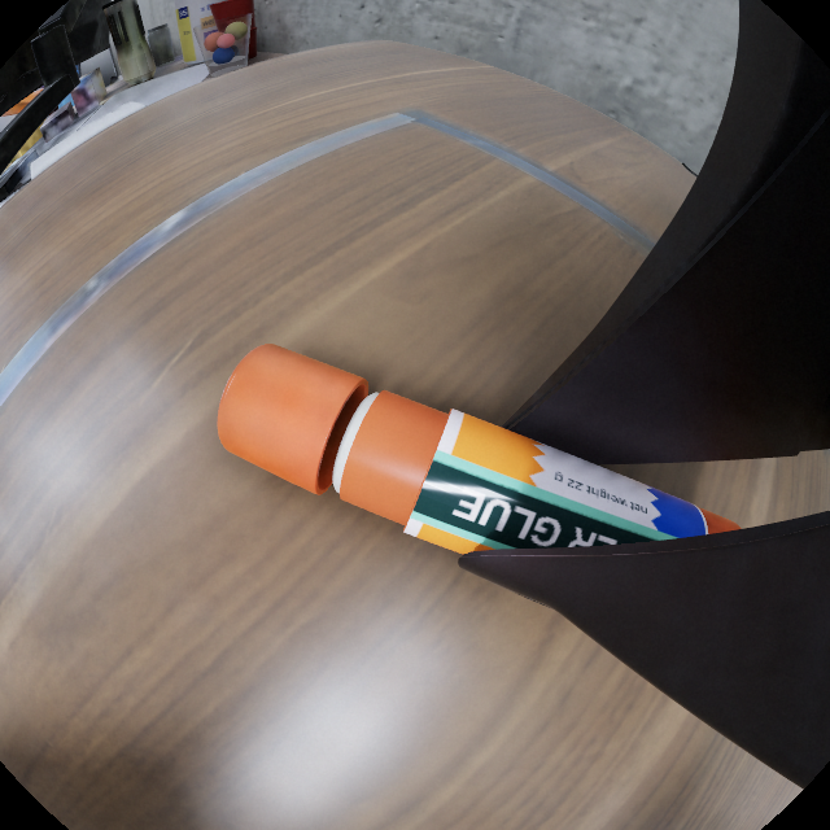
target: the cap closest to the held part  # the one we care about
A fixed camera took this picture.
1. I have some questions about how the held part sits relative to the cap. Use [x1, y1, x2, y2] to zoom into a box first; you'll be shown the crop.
[270, 270, 700, 700]
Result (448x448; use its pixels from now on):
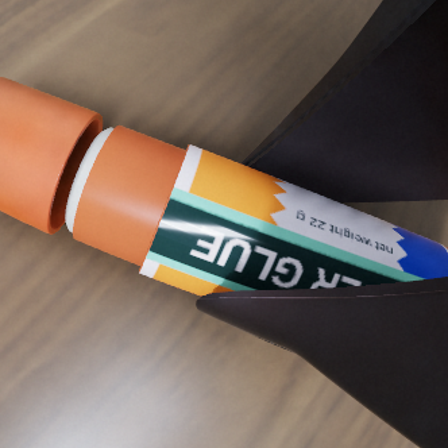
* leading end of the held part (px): (87,178)
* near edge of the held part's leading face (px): (75,173)
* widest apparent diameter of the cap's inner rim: 120 px
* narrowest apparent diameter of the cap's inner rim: 24 px
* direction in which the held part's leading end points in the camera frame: [-0.93, -0.36, 0.08]
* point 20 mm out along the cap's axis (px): (166,211)
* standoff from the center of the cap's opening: 2.7 mm
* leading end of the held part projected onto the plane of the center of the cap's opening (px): (75,173)
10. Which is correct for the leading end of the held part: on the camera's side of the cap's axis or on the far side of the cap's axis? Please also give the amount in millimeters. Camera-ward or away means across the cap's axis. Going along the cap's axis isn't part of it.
2.0 mm to the camera's side
